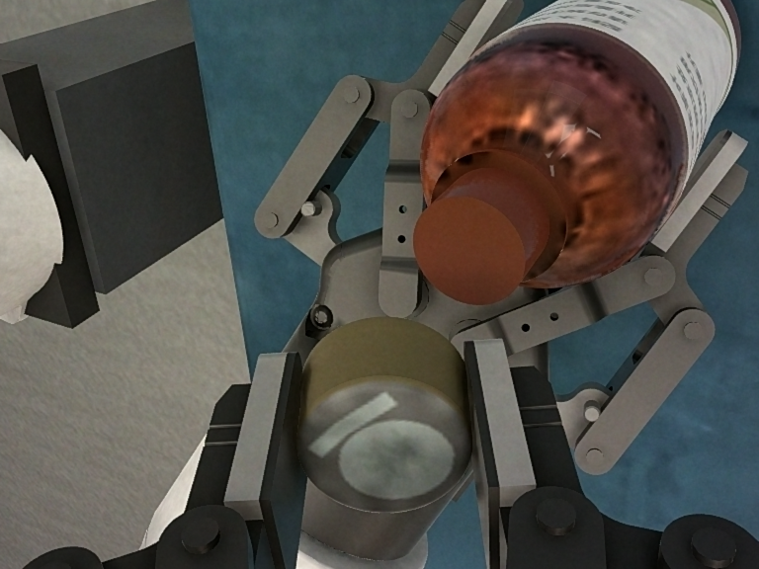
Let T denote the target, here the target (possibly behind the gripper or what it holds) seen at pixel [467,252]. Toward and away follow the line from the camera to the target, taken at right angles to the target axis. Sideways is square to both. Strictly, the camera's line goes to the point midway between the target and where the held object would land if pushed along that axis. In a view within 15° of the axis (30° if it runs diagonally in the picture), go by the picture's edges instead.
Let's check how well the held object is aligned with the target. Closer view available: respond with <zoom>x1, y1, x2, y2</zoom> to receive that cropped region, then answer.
<zoom>190, 90, 590, 490</zoom>
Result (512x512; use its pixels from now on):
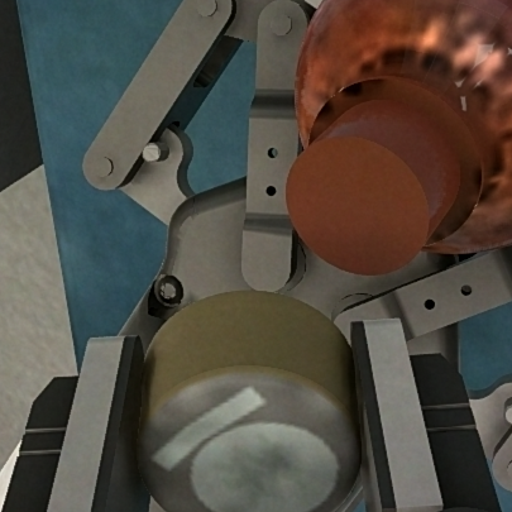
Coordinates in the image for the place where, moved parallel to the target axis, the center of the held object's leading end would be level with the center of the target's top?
(342, 266)
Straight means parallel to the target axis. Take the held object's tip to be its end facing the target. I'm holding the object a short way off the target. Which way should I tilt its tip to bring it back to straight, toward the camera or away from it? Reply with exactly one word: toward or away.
toward
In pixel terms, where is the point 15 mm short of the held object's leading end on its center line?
(248, 449)
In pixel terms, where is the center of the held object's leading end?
(249, 379)
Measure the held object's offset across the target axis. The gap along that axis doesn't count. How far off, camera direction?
10.9 mm too far from the camera.
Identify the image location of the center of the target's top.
(355, 208)
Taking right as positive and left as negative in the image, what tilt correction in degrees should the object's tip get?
22.0°
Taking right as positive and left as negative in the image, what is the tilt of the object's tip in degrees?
-22.0°
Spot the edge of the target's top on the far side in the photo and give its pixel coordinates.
(316, 255)
